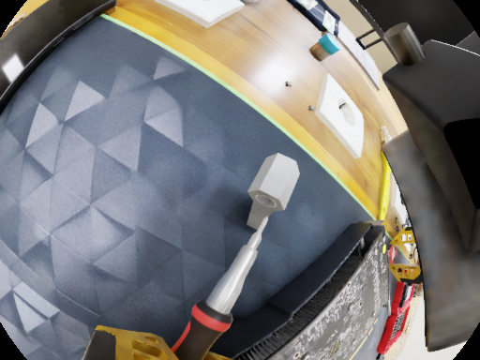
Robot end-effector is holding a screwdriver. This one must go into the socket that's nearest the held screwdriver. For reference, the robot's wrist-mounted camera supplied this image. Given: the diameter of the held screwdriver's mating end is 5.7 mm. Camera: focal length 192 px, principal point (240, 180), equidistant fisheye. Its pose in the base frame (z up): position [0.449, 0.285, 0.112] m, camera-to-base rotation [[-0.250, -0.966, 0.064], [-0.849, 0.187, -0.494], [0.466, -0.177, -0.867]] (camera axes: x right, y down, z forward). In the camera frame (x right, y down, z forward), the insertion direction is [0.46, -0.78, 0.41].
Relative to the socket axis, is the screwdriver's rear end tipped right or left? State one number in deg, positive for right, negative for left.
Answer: -1

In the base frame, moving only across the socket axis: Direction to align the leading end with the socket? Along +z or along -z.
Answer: +z

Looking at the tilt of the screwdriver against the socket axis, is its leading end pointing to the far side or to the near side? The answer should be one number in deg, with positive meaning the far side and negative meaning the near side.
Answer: 0

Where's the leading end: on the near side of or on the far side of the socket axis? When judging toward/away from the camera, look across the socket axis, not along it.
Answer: far side

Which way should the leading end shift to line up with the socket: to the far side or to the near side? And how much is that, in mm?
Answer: near side, 4.6 mm

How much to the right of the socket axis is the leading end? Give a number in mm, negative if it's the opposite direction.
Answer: 3.3

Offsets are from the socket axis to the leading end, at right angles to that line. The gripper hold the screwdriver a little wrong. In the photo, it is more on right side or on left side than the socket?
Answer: Right side

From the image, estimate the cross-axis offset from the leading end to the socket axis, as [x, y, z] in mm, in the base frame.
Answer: [3.8, 3.4, 2.3]

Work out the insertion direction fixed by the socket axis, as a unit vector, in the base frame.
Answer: [0.67, -0.74, 0.00]
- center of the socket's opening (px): (265, 201)
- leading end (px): (267, 215)
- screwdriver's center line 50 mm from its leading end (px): (207, 323)
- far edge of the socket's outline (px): (264, 204)
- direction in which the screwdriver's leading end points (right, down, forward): [0.47, -0.78, 0.41]
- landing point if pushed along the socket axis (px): (271, 208)
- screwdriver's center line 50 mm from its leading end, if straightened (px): (208, 324)
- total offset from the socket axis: 5.6 mm
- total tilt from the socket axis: 1°
